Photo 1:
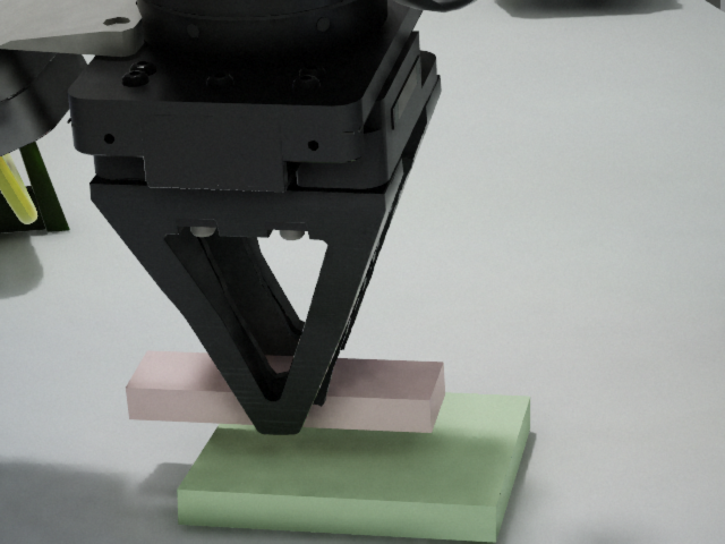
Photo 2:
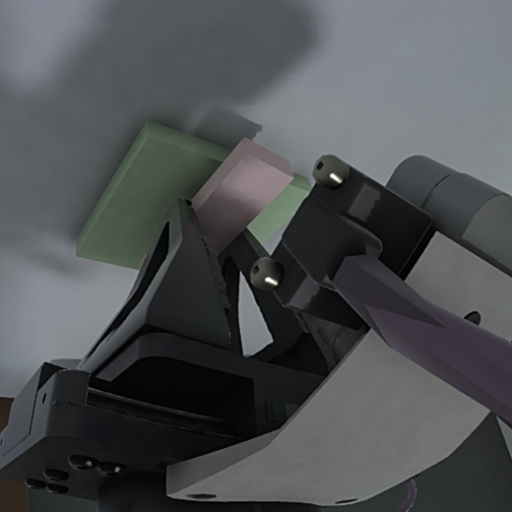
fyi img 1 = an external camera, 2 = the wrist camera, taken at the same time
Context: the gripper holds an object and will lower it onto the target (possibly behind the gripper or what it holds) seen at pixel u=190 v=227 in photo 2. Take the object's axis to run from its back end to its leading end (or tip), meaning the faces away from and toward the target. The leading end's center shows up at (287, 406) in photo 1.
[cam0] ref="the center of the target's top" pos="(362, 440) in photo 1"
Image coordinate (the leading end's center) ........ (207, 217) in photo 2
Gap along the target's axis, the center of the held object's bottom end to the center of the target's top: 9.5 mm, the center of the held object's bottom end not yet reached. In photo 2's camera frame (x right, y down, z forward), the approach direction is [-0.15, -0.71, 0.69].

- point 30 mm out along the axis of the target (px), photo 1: (360, 325)
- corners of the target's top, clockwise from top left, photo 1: (244, 382), (532, 395), (497, 507), (174, 489)
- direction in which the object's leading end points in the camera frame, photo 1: [0.06, 0.90, 0.43]
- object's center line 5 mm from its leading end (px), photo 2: (207, 226)
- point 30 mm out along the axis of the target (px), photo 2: (200, 288)
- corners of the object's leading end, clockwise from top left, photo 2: (244, 136), (290, 161), (179, 277), (139, 261)
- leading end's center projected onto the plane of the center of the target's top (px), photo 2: (204, 198)
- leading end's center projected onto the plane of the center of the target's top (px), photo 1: (288, 442)
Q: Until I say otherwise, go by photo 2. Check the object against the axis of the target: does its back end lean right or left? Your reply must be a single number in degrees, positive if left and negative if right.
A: 7
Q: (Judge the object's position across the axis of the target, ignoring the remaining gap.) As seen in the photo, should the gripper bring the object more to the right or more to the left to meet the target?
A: It should bring it more to the left.
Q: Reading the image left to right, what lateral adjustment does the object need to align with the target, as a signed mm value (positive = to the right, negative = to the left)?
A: -7.2 mm
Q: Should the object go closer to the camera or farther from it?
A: Farther
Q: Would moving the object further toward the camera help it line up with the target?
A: No
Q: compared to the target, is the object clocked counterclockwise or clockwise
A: clockwise
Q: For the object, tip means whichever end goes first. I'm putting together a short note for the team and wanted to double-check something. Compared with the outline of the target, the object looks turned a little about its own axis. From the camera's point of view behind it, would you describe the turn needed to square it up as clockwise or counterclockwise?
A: Counterclockwise
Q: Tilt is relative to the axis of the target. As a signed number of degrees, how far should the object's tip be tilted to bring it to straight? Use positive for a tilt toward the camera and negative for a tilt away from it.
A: +7°
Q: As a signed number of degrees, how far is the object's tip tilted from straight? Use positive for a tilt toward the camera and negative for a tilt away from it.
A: -7°
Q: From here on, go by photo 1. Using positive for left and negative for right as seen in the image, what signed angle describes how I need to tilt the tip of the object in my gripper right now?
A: 3°
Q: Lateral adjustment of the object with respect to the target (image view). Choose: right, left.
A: Right
